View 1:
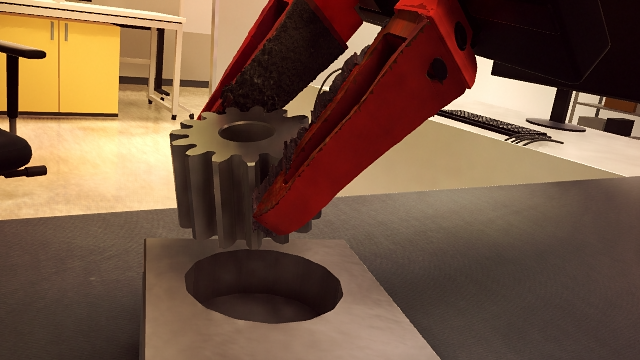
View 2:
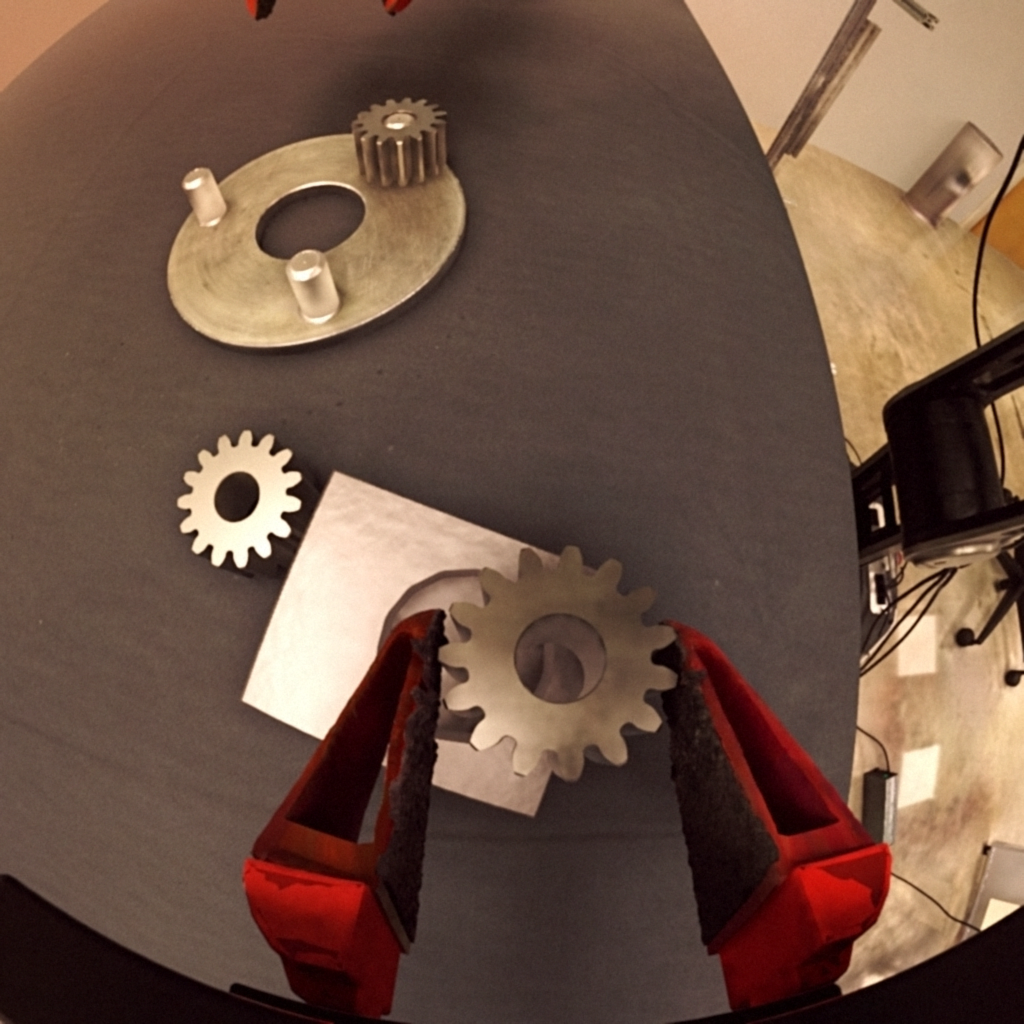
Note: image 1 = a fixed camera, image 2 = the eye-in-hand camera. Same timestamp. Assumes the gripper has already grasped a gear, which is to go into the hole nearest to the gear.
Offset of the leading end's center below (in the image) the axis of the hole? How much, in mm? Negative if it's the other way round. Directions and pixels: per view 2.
4.2

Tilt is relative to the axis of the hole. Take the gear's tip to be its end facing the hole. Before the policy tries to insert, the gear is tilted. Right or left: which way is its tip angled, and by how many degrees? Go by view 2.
Right, 5 degrees

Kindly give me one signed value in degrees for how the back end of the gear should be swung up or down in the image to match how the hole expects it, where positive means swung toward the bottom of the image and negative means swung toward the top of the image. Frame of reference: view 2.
+11°

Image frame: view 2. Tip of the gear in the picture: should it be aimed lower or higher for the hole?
higher

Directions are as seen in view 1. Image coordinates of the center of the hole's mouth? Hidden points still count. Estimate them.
(265, 281)

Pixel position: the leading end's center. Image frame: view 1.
(250, 210)

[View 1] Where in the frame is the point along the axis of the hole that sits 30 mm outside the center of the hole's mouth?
(276, 177)

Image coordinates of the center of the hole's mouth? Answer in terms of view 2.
(465, 656)

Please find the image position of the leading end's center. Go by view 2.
(549, 677)

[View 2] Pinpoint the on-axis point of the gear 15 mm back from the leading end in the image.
(555, 667)

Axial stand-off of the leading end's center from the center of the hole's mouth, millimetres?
13.8 mm

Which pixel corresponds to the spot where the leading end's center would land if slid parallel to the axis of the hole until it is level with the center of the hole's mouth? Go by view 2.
(540, 673)

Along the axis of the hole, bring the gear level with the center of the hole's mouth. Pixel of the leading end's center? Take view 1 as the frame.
(246, 253)

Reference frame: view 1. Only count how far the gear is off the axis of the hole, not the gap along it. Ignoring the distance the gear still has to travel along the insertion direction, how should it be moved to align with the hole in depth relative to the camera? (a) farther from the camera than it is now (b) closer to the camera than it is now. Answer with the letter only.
b
